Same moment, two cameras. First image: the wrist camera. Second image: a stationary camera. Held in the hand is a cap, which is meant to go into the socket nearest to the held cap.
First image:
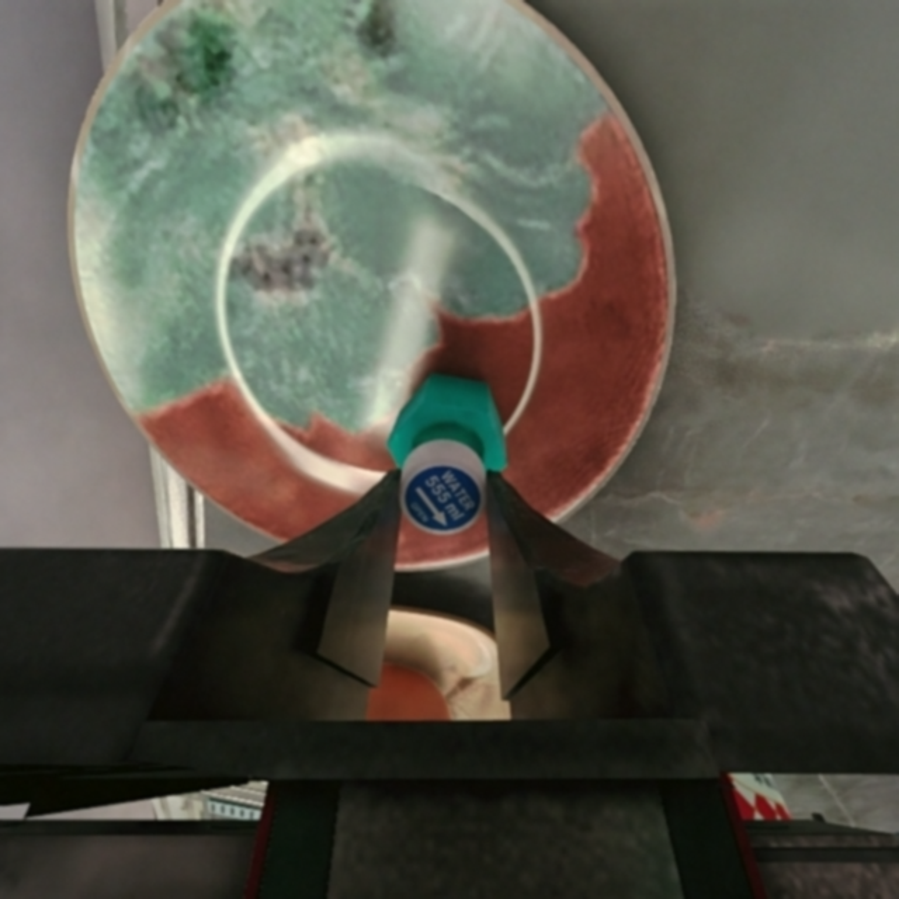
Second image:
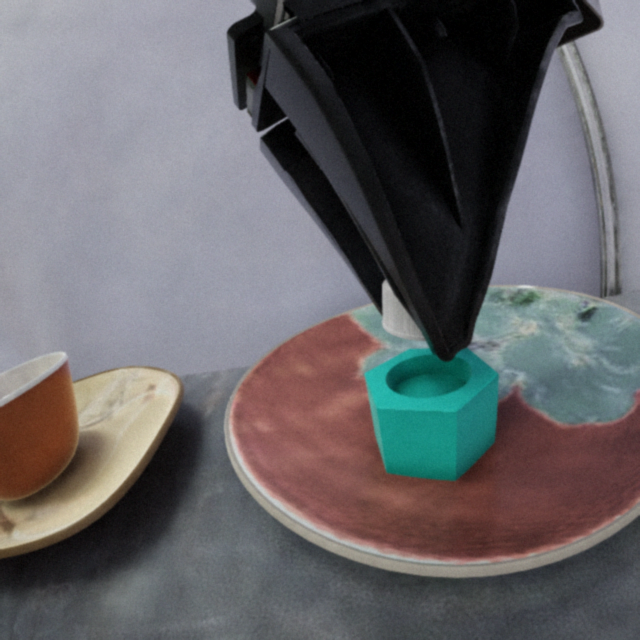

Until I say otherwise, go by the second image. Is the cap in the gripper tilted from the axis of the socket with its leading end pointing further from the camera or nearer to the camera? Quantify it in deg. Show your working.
If it were straight, the cap would be seen about 70° from end-on
It's seen about 70° from end-on
Its rear end leans 70 - 70 = 0°
=> 0°
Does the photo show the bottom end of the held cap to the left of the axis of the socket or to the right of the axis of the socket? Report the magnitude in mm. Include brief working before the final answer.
Leading end at [427, 323], socket at [428, 373]
Gap along the axis ≈ 18.4 mm
Pushed straight in, it lands at [432, 372]
Its miss has a component of 4.0 px to the right
Scale that way ≈ 2.81 px/mm
Offset = 4.0 / 2.81 = 1.4 mm
=> 1.4 mm right
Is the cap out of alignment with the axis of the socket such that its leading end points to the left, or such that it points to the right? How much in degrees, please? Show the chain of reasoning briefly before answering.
Leading end at [427, 323]
10 mm back along its center line: [427, 293]
If it were straight, that would be at [423, 294]
The difference has a component of 3.9 px to the right
At about 3.07 px/mm, that's 3.9 / 3.07 = 1.3 mm
Its rear end leans asin(1.3 / 10) = 7° that way, so its leading end points to the left
=> 7° left
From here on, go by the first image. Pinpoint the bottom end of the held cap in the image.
[443, 478]
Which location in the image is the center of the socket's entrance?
[446, 455]
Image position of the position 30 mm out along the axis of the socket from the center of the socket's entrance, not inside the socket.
[440, 501]
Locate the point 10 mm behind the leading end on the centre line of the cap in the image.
[442, 492]
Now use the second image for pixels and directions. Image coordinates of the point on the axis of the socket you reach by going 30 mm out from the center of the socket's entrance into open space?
[418, 290]
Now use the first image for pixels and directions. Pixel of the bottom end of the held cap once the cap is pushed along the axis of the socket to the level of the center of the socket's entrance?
[447, 451]
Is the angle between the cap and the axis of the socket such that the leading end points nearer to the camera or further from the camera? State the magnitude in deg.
7° further
